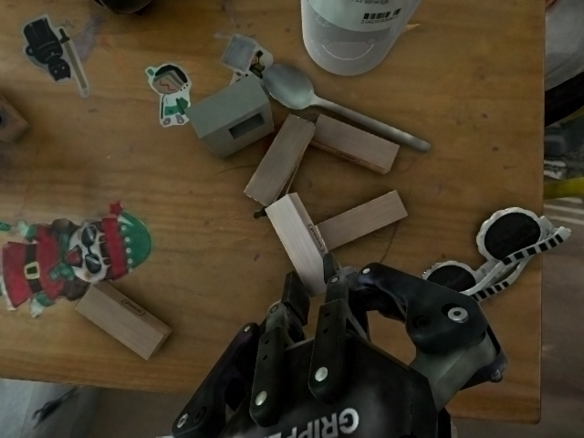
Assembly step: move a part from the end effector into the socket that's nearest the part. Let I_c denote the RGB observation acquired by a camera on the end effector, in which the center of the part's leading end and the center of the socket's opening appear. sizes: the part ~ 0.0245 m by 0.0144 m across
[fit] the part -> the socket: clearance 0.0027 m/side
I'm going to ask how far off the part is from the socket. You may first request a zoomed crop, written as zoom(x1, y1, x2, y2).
zoom(130, 80, 400, 350)
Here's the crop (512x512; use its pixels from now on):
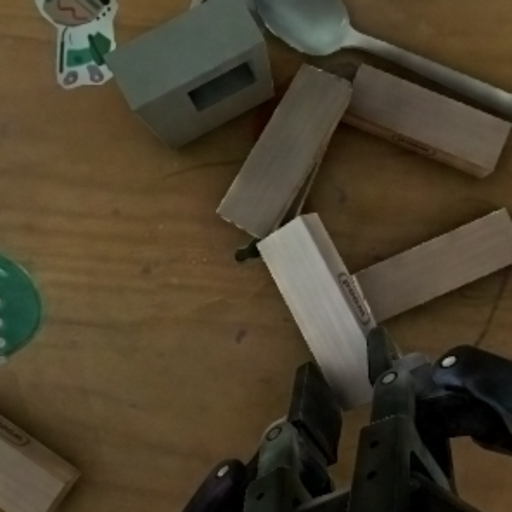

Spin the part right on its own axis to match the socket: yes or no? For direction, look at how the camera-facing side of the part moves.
yes

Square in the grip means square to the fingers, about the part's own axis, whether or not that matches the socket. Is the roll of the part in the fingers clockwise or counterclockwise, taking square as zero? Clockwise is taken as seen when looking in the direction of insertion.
counterclockwise

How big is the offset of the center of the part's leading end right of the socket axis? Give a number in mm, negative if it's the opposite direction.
-5.7

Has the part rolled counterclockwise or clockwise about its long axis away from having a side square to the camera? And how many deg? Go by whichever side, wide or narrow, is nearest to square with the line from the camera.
counterclockwise, 30°
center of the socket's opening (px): [223, 86]
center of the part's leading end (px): [286, 228]
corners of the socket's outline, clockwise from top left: [186, 93], [252, 58], [257, 81], [198, 112]
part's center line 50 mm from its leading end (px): [344, 338]
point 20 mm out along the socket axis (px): [246, 127]
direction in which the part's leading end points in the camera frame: [-0.47, -0.88, 0.08]
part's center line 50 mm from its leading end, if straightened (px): [345, 336]
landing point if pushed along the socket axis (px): [210, 90]
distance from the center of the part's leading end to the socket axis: 6.5 mm
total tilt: 1°
